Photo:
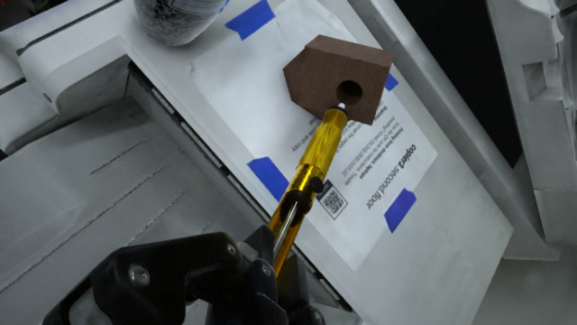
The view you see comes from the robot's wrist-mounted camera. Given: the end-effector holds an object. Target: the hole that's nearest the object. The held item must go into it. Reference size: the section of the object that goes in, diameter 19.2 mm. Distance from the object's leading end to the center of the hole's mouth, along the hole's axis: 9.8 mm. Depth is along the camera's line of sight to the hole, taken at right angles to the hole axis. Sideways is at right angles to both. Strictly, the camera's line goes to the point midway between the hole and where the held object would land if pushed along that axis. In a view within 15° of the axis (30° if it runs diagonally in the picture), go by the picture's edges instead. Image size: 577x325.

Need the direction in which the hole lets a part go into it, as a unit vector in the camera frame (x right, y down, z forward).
[0.33, -0.49, 0.80]
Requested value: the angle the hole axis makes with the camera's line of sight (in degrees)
22 degrees
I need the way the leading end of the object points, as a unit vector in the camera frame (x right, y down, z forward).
[0.33, -0.59, 0.74]
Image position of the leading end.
(341, 105)
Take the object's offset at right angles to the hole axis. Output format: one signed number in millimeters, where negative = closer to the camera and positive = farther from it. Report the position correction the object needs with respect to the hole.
-8.7
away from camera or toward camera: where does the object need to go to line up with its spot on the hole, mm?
toward camera, 8.7 mm
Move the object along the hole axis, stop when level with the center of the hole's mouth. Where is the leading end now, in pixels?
(344, 101)
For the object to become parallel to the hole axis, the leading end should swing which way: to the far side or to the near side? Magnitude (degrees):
Far side, 6 degrees
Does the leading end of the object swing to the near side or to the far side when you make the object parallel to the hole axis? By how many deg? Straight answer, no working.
Far side, 6 degrees
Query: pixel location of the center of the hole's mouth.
(349, 93)
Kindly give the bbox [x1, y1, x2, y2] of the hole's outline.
[336, 80, 362, 105]
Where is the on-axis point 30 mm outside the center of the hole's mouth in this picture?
(341, 106)
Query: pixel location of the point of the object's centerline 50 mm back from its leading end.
(326, 137)
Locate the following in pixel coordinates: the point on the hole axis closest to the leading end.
(346, 97)
